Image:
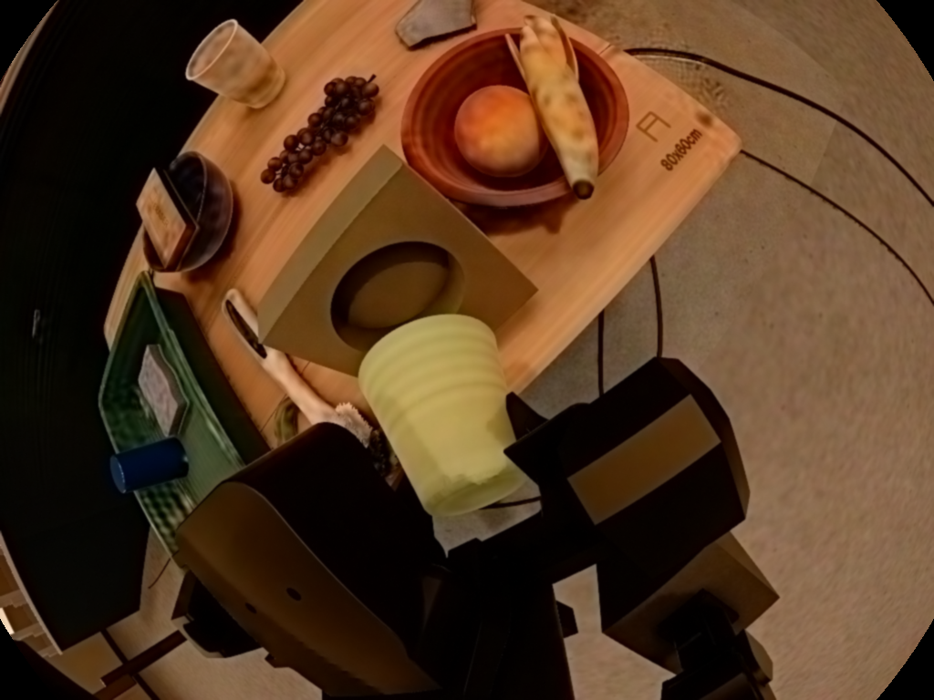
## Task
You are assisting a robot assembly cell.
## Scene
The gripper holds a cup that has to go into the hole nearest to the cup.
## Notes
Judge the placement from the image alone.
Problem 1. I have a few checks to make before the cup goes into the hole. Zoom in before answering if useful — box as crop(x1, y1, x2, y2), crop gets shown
crop(220, 160, 620, 560)
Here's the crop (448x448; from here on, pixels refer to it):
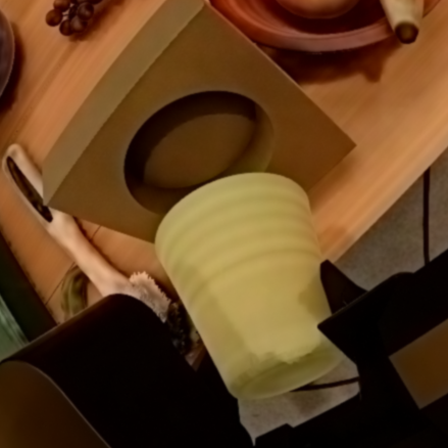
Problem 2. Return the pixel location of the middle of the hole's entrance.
(202, 160)
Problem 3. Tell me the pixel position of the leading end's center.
(234, 231)
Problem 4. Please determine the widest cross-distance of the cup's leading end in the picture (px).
161 px
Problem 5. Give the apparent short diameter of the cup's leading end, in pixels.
96 px
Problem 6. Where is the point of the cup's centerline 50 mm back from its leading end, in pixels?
(268, 319)
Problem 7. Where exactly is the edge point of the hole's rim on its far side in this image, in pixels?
(224, 206)
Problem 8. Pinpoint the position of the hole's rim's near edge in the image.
(173, 100)
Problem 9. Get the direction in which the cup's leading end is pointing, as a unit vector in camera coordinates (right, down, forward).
[-0.35, -0.73, 0.58]
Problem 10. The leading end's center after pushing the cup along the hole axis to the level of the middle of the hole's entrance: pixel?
(212, 186)
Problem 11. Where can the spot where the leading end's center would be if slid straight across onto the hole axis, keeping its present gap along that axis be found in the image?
(224, 206)
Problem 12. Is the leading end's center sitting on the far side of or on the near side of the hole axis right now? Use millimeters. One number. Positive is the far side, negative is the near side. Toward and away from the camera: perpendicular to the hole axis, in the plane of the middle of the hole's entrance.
20.6
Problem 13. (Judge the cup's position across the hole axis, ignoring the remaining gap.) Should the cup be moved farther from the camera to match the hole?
No
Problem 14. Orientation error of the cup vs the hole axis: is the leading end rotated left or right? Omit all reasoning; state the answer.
Right
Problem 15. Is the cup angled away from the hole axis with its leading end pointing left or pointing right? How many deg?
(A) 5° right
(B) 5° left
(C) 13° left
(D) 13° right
A
